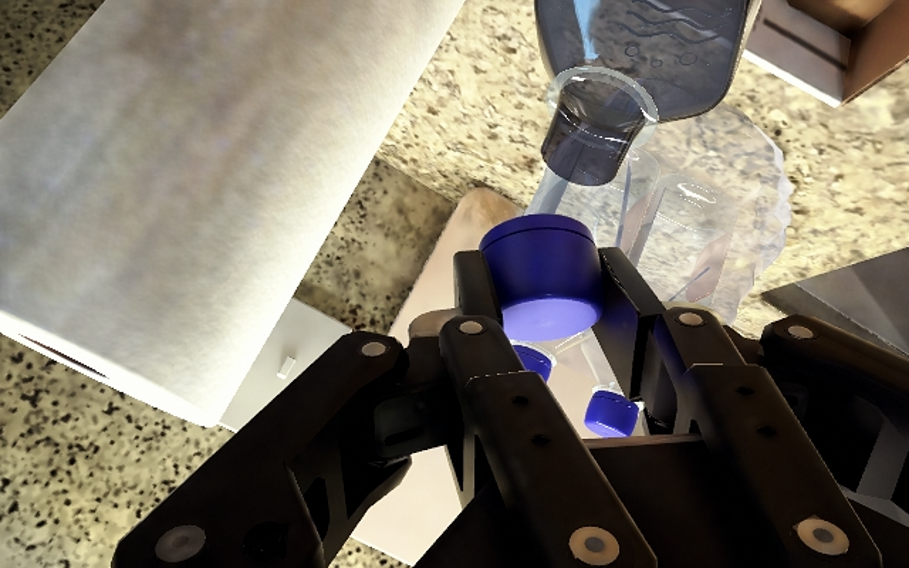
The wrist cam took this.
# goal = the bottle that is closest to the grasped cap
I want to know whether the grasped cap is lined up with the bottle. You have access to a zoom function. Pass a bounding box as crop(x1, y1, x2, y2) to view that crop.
crop(390, 0, 690, 300)
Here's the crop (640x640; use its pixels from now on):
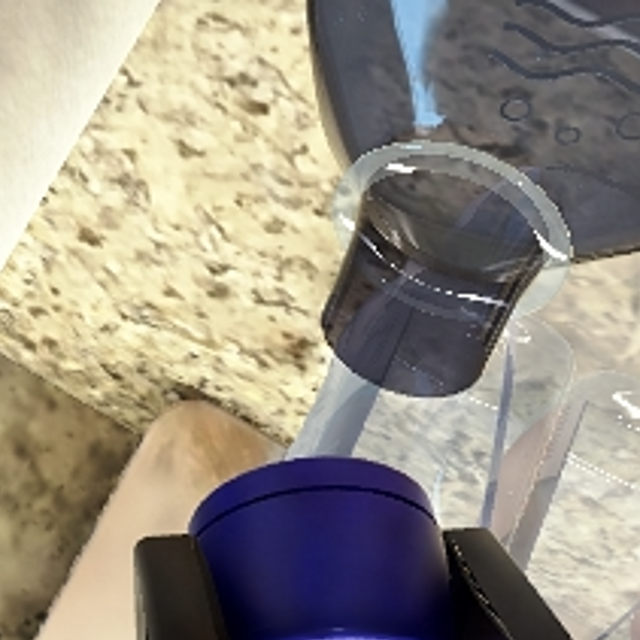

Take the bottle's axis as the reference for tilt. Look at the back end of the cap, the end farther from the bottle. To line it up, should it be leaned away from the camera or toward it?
Away

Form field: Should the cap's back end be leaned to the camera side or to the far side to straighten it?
The back end should be leaned 6.6° to the far side.

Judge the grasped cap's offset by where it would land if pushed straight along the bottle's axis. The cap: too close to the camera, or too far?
Too close

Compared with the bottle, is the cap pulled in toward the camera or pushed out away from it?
Pulled in

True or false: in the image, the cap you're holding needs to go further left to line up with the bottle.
False
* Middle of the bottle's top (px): [401, 343]
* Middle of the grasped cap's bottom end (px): [308, 520]
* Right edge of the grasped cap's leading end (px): [427, 523]
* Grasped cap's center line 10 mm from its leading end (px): [316, 594]
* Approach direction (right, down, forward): [0.41, -0.84, 0.36]
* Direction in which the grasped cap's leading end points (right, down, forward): [-0.04, -0.89, 0.46]

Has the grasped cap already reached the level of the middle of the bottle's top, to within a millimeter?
No
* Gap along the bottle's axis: 32.0 mm
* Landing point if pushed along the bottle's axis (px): [399, 314]
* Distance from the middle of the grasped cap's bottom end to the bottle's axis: 5.9 mm
